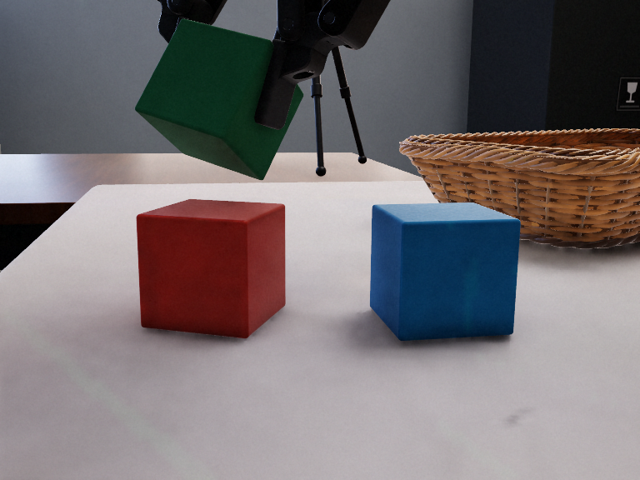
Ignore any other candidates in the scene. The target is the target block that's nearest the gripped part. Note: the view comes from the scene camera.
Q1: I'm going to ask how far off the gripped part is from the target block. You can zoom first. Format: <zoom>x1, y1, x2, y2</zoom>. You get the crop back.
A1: <zoom>70, 0, 320, 250</zoom>
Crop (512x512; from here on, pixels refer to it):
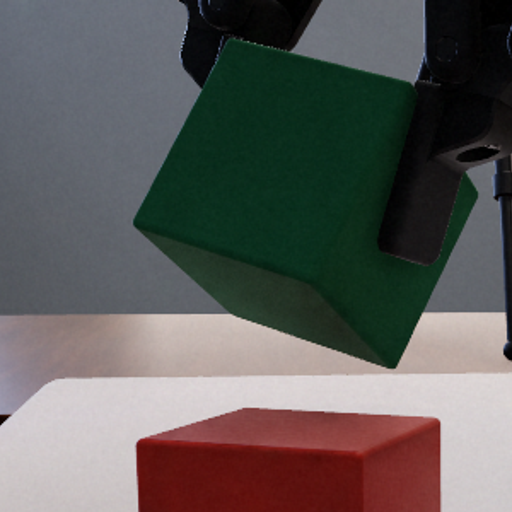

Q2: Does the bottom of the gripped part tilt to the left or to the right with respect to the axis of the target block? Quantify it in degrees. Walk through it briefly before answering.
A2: Bottom at [267, 301]
30 mm back along its center line: [323, 188]
If it were straight, that would be at [263, 167]
The difference has a component of 59.6 px to the right
At about 4.41 px/mm, that's 59.6 / 4.41 = 13.5 mm
Its tail end leans asin(13.5 / 30) = 27° that way, so its bottom points to the left
So: 27° left

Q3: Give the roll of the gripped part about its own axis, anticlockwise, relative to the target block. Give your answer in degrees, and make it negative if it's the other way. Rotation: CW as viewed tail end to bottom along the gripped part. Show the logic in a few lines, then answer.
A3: Across its bottom, its midline runs from [182, 272] to [357, 331]
Matched to the target block, that would run from [176, 267] to [362, 336]
So it's rolled about 7° clockwise
So: -7

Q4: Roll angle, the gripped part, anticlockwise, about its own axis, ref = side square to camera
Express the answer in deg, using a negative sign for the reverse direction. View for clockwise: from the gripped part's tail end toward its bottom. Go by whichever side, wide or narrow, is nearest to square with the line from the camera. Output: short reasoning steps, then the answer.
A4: Across its bottom, its midline runs from [182, 272] to [357, 331]
Square to the camera, that would run from [166, 249] to [365, 351]
So it's rolled about 35° clockwise
So: -35

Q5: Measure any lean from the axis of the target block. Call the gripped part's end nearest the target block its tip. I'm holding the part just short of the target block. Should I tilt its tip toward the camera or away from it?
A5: Away from the camera.

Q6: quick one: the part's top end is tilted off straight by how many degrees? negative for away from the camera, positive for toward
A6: -19°

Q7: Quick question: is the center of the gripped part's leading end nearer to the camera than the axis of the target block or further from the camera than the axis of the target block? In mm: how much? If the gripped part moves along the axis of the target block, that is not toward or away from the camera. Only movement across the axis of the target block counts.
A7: Unclear from this view: probably between 26.0 mm further and 36.0 mm further. I'd look again from closer, or from another side.
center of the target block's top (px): [296, 427]
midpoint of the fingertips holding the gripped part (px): [303, 241]
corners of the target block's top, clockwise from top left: [131, 438], [243, 405], [443, 416], [360, 452]
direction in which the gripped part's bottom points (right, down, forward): [-0.41, 0.90, -0.18]
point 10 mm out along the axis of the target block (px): [295, 380]
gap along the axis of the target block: 24.7 mm
